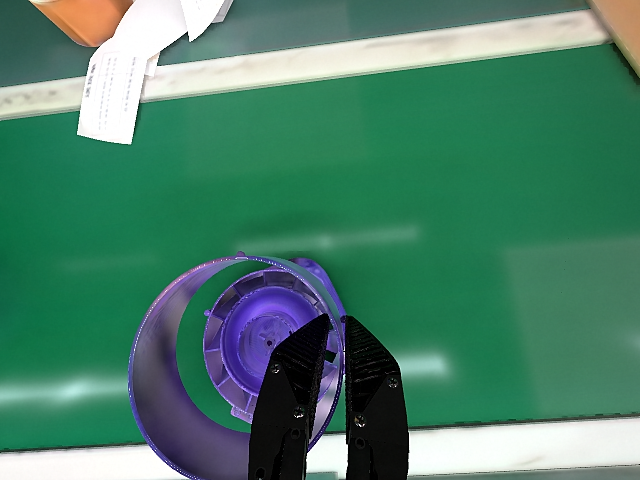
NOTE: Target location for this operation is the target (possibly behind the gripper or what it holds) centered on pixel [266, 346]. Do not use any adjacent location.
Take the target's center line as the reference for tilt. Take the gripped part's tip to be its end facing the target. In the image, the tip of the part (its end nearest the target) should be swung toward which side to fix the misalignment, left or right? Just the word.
right

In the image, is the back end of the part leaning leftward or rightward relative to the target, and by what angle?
Rightward, 4°

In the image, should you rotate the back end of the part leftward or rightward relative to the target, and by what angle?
Leftward, 4°

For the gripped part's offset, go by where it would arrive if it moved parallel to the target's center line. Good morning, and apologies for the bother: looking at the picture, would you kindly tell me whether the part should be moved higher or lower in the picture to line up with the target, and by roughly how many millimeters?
Lower, by 8 mm
